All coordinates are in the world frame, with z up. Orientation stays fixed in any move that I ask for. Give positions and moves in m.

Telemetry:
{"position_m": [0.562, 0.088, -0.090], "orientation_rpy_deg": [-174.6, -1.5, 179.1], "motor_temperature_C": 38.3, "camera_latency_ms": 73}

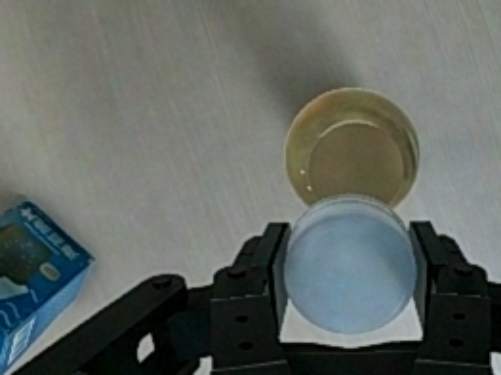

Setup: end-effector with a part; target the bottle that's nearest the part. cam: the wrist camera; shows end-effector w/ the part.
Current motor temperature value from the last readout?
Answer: 38.3 C
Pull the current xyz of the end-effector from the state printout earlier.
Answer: [0.562, 0.088, -0.090]
